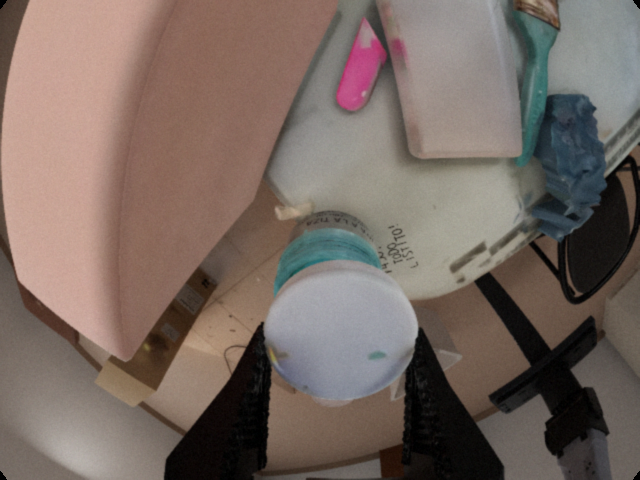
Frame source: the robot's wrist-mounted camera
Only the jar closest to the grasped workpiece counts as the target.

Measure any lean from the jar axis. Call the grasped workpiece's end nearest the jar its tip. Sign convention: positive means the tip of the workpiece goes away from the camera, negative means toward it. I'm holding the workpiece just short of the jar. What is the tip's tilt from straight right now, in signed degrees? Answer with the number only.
13
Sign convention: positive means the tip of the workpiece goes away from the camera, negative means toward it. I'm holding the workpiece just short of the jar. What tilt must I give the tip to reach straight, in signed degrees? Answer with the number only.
-13
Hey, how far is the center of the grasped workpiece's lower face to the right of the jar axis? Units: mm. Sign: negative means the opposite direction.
6
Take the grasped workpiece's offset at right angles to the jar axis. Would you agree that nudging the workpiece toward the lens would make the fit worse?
Yes
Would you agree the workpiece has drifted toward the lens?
Yes
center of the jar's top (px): (329, 303)
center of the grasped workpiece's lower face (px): (340, 327)
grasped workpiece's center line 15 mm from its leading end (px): (340, 344)
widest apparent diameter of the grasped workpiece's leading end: 141 px
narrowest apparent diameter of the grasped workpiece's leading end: 122 px
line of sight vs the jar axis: 38°
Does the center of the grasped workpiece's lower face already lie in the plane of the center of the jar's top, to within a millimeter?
no
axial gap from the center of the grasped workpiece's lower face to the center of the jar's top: 30 mm
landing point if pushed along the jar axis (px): (339, 292)
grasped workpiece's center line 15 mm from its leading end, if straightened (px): (340, 350)
